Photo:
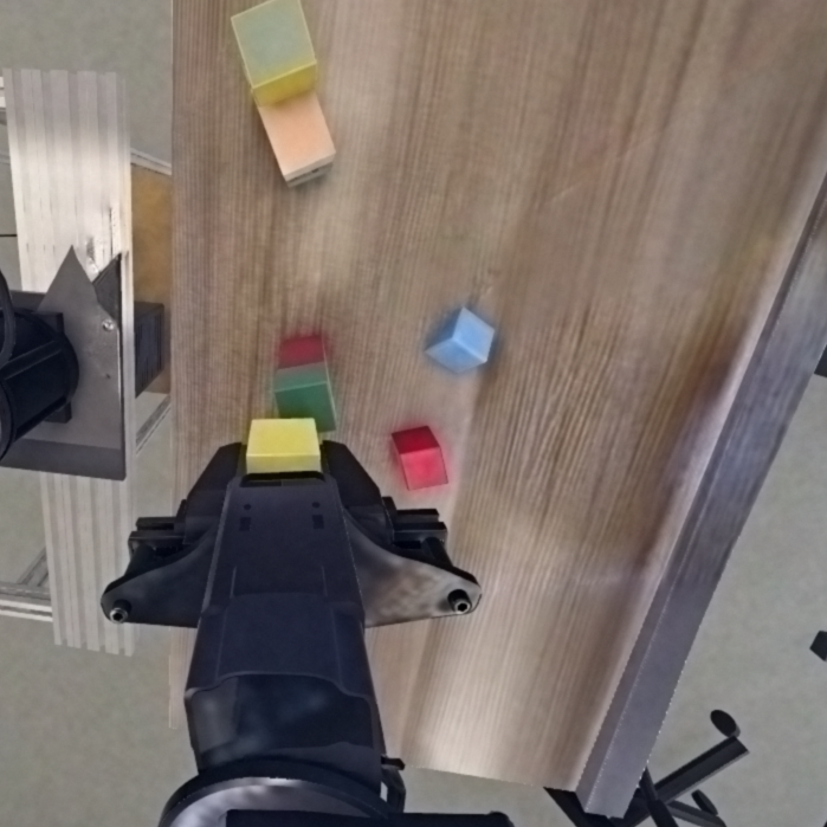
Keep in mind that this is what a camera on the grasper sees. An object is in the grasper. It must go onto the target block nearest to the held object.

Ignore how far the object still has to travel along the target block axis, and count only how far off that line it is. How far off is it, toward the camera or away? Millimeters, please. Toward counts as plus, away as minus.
-6.7 mm
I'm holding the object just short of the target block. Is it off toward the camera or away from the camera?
It's off away from the camera.
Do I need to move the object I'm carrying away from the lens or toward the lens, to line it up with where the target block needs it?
I need to move it toward the lens.
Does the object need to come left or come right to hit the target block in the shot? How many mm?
Right, 9.5 mm
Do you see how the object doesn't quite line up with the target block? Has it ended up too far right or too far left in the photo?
It's ended up too far left.
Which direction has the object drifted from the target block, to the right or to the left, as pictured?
It has drifted to the left.
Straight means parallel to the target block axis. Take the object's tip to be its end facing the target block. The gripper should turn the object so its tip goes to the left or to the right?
So the tip goes to the right.
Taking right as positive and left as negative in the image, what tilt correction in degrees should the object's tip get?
4°
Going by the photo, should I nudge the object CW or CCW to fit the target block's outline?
Nudge it 11° CCW.
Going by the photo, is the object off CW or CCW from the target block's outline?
It's off 11° CW.
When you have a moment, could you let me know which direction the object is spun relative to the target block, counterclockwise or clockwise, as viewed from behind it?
Clockwise
